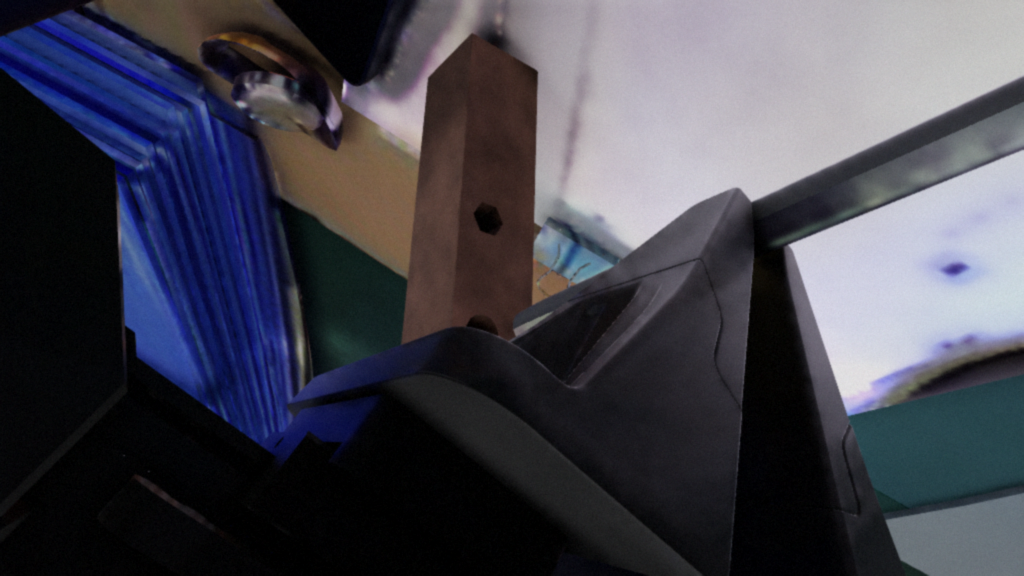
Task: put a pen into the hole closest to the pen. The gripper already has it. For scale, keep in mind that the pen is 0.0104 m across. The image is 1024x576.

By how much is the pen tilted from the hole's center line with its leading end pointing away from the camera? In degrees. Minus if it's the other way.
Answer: 1
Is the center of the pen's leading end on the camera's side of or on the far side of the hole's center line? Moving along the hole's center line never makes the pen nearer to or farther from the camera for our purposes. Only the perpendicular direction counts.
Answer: far side
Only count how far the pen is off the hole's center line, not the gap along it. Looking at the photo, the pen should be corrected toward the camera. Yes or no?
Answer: Yes
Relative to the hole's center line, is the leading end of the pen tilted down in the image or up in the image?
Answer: down
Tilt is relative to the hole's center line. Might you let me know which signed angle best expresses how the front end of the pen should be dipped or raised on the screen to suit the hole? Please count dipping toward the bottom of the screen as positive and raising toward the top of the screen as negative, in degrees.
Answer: -5°
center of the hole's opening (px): [482, 333]
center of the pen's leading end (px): [524, 329]
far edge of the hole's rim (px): [497, 329]
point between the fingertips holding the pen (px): [749, 225]
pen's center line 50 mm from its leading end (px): [671, 265]
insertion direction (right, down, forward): [-0.61, 0.24, 0.75]
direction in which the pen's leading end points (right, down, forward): [-0.58, 0.31, 0.75]
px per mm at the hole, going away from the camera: 2.8
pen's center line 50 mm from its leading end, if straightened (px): [679, 285]
